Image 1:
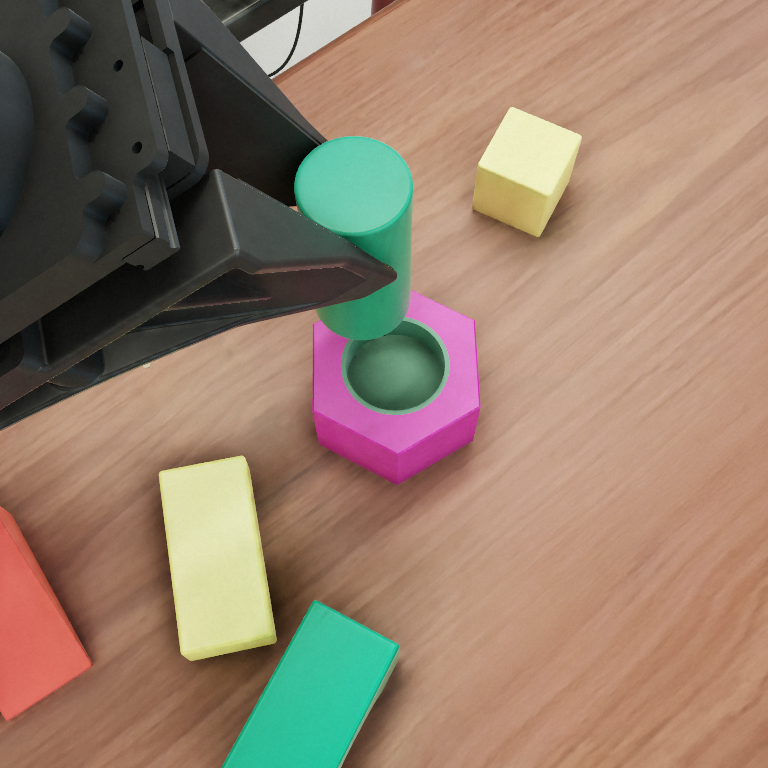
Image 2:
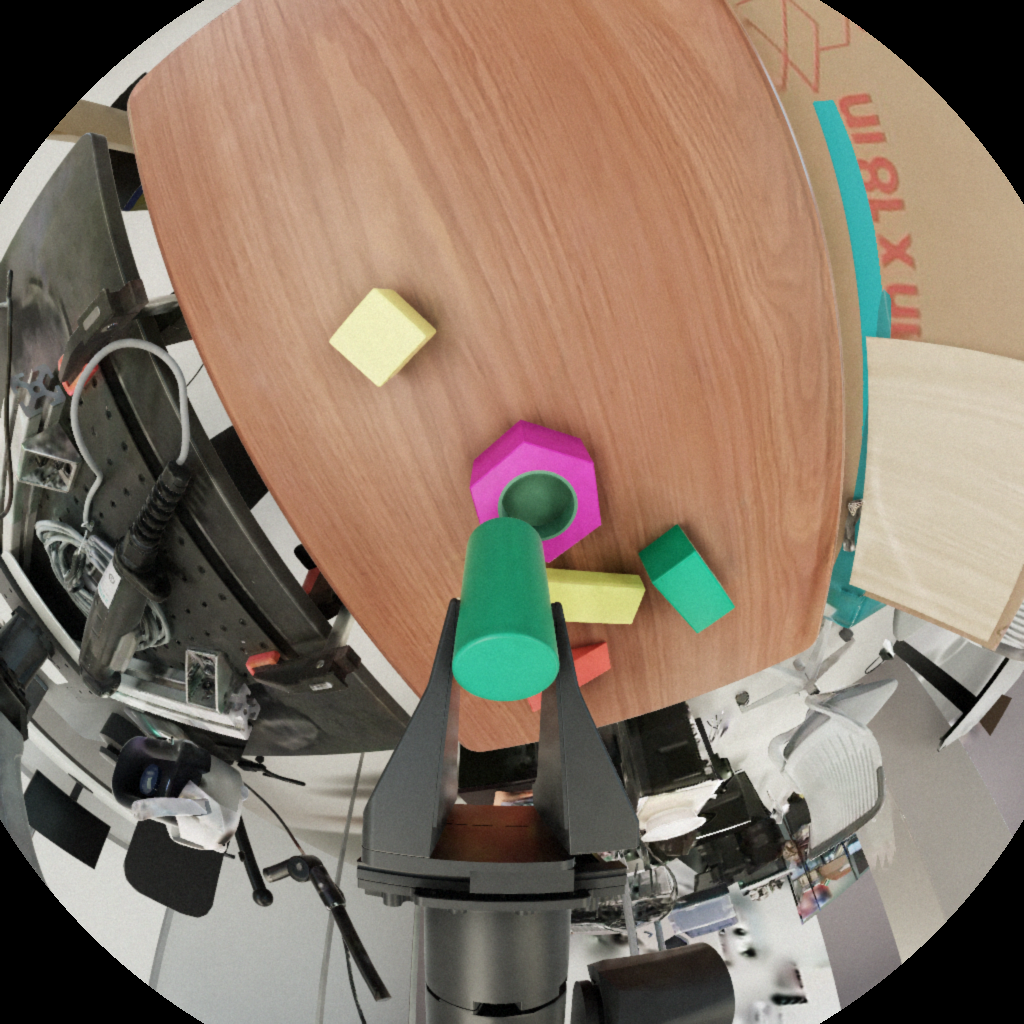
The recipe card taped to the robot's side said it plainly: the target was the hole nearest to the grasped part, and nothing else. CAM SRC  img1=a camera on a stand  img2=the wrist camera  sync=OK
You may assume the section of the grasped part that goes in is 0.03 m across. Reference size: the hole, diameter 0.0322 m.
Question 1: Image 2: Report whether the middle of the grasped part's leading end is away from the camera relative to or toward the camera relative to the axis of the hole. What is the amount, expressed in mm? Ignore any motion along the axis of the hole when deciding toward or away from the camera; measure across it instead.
Away, 4 mm
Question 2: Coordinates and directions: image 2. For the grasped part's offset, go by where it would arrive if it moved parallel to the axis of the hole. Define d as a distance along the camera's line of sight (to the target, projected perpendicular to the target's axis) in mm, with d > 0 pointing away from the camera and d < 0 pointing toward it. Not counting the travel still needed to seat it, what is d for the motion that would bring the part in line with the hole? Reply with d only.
-4
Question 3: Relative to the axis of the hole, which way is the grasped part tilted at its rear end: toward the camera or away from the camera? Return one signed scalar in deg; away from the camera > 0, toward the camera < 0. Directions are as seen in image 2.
-0.8
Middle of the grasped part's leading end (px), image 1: (361, 297)
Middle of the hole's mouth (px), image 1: (395, 364)
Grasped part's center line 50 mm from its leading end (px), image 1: (358, 207)
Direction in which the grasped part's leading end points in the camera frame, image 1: [0.00, 0.39, 0.92]
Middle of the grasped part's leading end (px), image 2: (504, 549)
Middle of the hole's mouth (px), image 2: (538, 507)
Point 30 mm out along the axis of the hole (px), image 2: (544, 545)
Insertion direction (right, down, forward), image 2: [-0.03, -0.48, 0.87]
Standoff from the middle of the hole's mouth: 24 mm
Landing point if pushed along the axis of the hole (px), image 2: (504, 519)
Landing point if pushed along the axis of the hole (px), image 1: (363, 331)
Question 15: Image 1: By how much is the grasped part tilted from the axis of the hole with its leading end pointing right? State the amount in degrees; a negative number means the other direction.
-0.7
